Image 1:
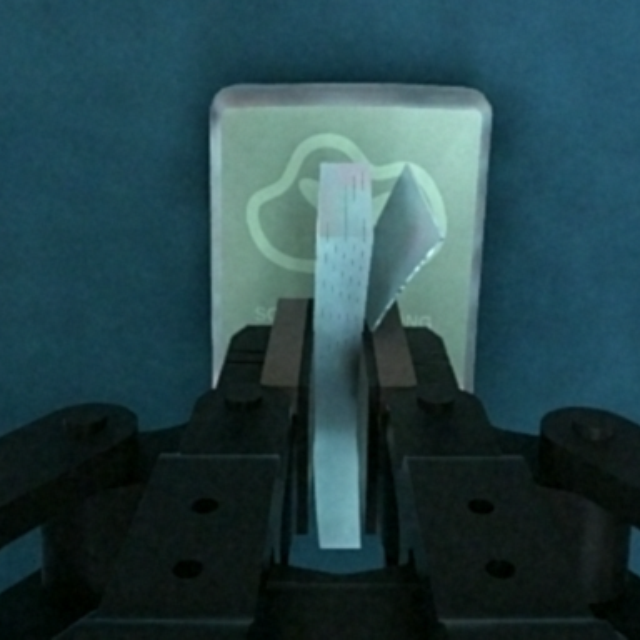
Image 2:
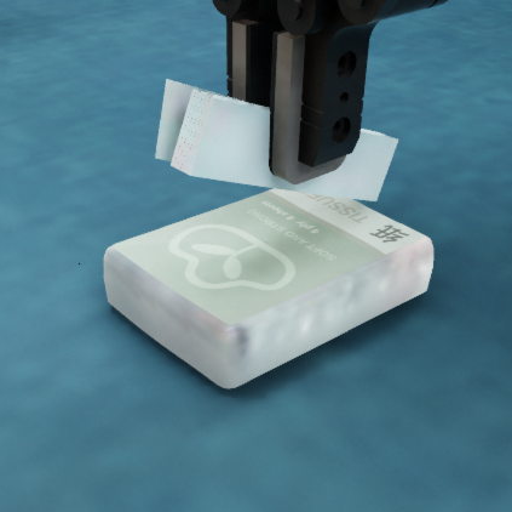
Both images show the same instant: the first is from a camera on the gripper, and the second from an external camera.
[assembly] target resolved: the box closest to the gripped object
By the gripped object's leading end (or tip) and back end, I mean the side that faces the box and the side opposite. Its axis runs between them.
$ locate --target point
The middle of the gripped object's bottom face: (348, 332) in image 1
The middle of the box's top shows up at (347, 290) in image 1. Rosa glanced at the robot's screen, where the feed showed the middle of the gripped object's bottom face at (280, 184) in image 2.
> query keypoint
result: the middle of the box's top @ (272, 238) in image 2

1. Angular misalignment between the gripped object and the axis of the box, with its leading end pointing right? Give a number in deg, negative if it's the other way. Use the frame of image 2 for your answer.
-15
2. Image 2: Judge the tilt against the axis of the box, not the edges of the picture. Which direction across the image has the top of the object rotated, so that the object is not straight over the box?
Right
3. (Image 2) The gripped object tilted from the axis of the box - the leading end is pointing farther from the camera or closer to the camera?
closer
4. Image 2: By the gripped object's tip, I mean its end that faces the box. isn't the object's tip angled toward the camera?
yes
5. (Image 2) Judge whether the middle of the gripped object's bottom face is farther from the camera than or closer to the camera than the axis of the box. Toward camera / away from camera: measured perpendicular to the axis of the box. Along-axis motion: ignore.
farther
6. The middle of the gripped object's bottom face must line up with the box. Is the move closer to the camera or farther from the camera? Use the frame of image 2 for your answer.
closer
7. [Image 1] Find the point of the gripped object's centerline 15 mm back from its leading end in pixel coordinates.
(350, 395)
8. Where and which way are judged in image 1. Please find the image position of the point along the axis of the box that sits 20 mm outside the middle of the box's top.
(347, 329)
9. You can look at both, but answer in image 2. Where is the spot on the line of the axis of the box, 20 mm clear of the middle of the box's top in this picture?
(275, 171)
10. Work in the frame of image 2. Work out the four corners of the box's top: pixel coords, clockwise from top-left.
(108, 244), (304, 173), (431, 232), (227, 326)
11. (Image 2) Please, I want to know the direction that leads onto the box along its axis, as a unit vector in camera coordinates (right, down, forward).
[0.00, 0.87, 0.50]
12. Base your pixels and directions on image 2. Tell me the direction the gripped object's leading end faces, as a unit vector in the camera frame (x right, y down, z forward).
[-0.28, 0.93, 0.25]
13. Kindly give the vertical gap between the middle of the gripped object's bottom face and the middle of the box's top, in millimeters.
16 mm
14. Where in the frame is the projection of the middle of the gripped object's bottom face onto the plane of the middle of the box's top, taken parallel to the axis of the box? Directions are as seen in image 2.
(277, 235)
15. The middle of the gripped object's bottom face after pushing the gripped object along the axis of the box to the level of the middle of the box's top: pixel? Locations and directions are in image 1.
(348, 301)
